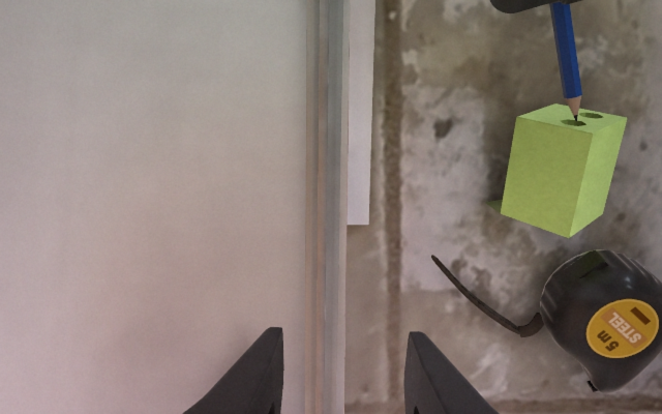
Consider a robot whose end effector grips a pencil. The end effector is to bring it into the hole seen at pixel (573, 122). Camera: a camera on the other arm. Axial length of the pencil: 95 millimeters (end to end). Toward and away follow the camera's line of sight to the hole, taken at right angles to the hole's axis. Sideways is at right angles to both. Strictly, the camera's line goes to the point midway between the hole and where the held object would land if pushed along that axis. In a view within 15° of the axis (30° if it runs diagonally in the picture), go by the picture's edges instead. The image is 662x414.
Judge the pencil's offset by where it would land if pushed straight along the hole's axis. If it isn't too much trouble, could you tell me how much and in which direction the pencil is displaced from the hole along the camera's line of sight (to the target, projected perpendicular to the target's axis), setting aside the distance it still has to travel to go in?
7.2 mm toward the camera
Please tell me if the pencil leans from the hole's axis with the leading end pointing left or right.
Right
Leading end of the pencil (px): [576, 121]
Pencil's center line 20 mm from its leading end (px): [569, 75]
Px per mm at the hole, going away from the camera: 0.6
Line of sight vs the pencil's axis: 76 degrees
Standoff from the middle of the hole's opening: 2.6 mm
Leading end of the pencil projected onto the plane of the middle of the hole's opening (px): [575, 127]
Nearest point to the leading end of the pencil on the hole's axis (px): [574, 117]
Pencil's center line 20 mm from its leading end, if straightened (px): [586, 74]
